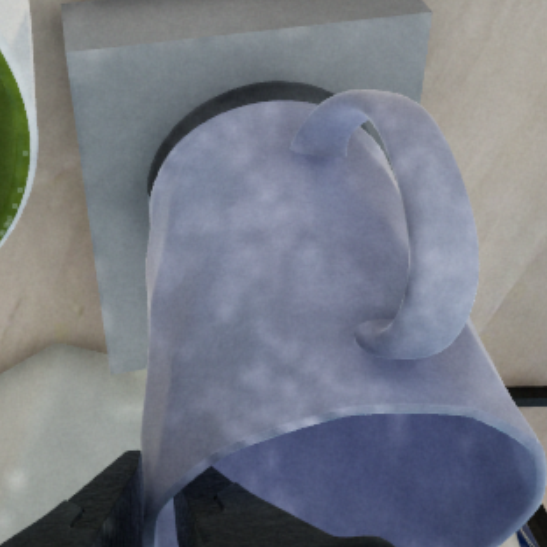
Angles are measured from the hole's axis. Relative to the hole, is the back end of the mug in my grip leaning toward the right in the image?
No
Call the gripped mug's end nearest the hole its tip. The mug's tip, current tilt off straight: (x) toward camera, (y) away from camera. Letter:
x
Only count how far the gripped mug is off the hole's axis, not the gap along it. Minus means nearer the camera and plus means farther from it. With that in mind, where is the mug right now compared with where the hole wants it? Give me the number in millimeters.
-6.2 mm
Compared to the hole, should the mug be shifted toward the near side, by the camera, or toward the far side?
Toward the far side, 6.2 mm.
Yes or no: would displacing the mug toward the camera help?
No
